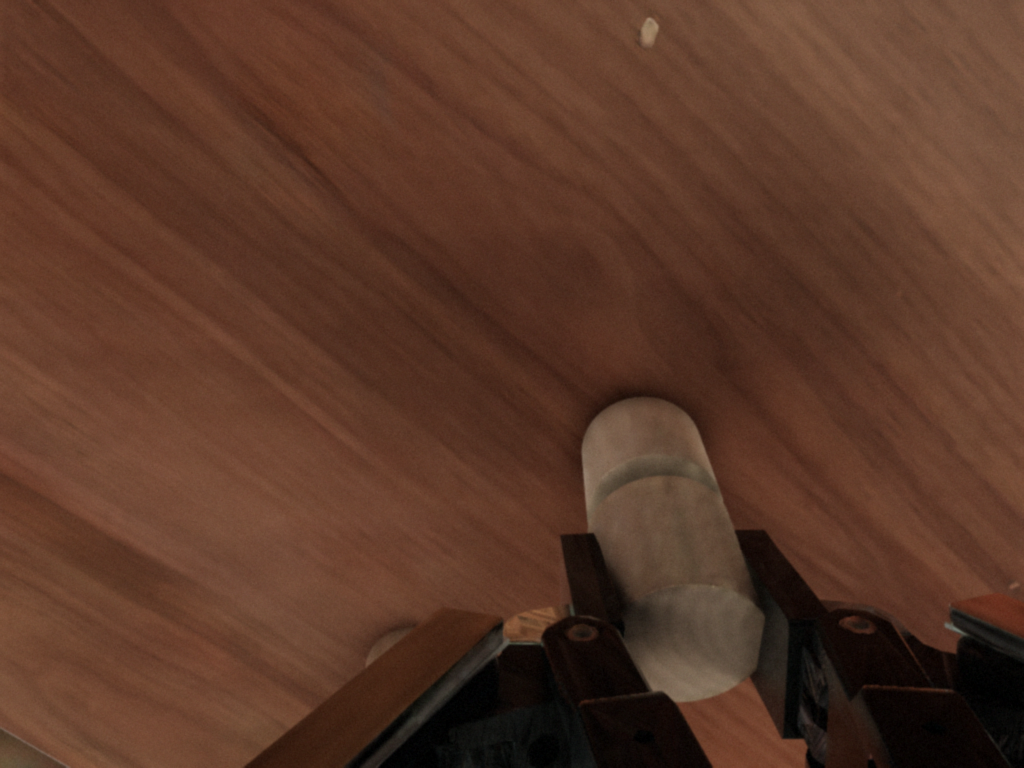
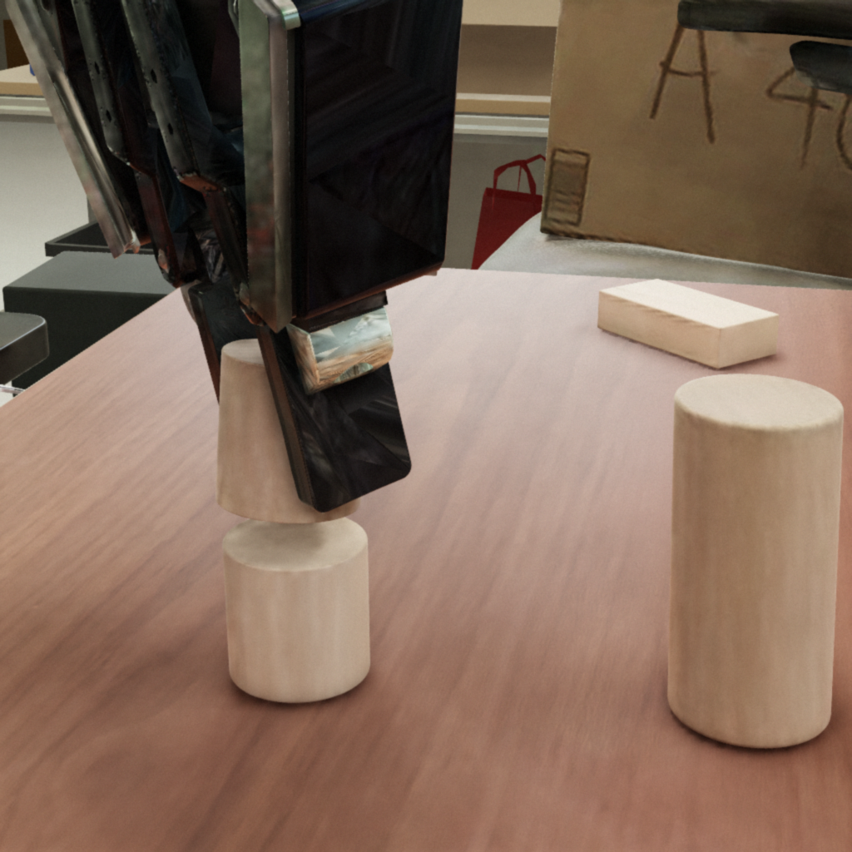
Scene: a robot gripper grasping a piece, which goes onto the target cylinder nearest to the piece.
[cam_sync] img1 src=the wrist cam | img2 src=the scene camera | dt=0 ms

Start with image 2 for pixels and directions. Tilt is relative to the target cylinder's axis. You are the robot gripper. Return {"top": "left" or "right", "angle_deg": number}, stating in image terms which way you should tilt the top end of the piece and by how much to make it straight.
{"top": "left", "angle_deg": 4}
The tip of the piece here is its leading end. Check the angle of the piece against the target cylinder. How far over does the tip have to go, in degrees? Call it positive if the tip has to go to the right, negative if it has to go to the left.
+4°
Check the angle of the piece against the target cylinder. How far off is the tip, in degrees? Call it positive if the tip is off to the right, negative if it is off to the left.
-4°
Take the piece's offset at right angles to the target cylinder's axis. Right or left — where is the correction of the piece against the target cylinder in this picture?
Right
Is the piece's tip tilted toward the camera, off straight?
Yes.
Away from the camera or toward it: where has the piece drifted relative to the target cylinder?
Toward it
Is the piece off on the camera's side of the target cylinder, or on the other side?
the camera's side
